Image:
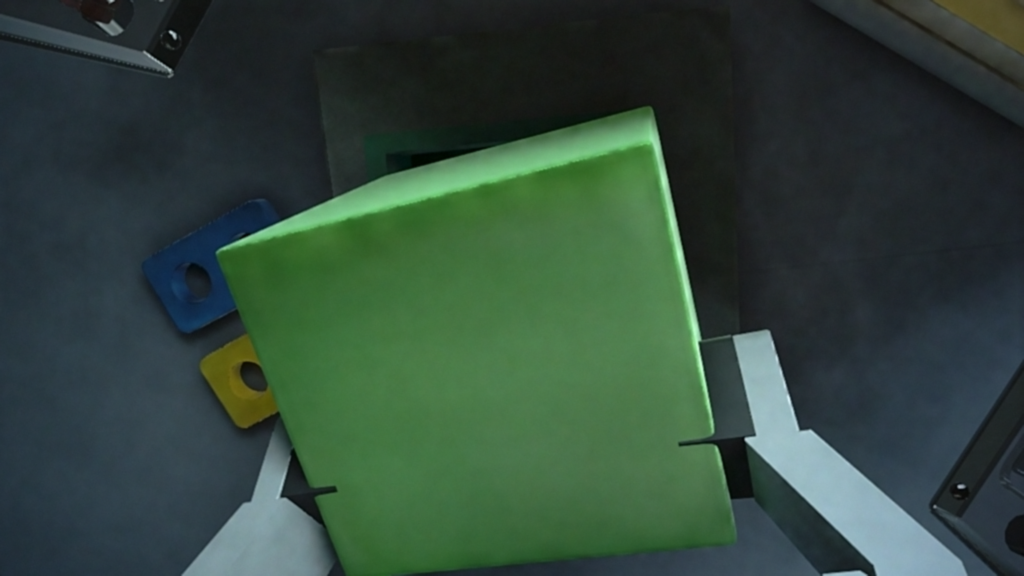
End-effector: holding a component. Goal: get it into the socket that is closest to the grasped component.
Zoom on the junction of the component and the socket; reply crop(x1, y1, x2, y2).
crop(250, 30, 740, 520)
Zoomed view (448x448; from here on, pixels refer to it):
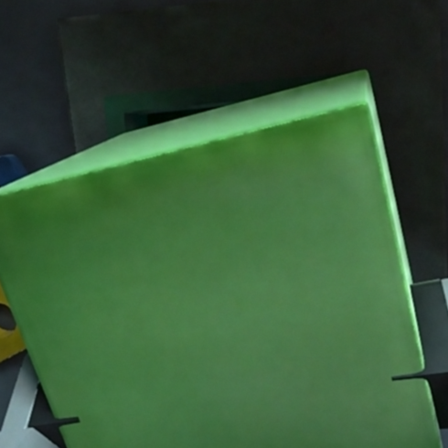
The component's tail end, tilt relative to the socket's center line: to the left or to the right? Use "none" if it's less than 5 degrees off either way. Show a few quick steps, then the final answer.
Leading end at (267, 215)
50 mm back along its center line: (221, 304)
If it were straight, that would be at (260, 263)
The difference has a component of 39.7 px to the left
At about 6.25 px/mm, that's 39.7 / 6.25 = 6.4 mm
Its tail end leans asin(6.4 / 50) = 7° that way, so its leading end points to the right
So: Left
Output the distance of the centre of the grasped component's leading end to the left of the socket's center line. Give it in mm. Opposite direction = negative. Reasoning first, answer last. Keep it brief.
Leading end at (267, 215), socket at (246, 207)
Gap along the axis ≈ 16.1 mm
Pushed straight in, it lands at (268, 206)
Its miss has a component of 22.0 px to the right
Scale that way ≈ 3.78 px/mm
Offset = 22.0 / 3.78 = 5.8 mm
So: -5.8
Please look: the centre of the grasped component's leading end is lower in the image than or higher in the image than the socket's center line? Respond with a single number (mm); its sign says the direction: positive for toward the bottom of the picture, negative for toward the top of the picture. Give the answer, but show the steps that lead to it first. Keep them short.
Leading end at (267, 215), socket at (246, 207)
Gap along the axis ≈ 16.1 mm
Pushed straight in, it lands at (268, 206)
Its miss has a component of 1.8 px toward the top of the picture
Scale that way ≈ 3.75 px/mm
Offset = 1.8 / 3.75 = 0.5 mm
So: -0.5
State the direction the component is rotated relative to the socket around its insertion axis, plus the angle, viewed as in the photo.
counterclockwise, 9°
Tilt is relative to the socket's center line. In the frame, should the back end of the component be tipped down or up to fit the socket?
up
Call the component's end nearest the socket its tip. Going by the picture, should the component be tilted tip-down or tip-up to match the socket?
tip-down
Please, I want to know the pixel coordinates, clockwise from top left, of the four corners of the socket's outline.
(123, 112), (355, 89), (366, 300), (148, 315)
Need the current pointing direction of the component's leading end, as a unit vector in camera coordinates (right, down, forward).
[0.19, -0.32, 0.93]
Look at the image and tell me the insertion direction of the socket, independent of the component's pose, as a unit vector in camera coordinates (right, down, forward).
[0.07, -0.18, 0.98]
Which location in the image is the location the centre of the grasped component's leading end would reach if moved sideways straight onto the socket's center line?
(243, 217)
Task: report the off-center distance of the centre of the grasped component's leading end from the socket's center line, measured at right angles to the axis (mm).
5.8
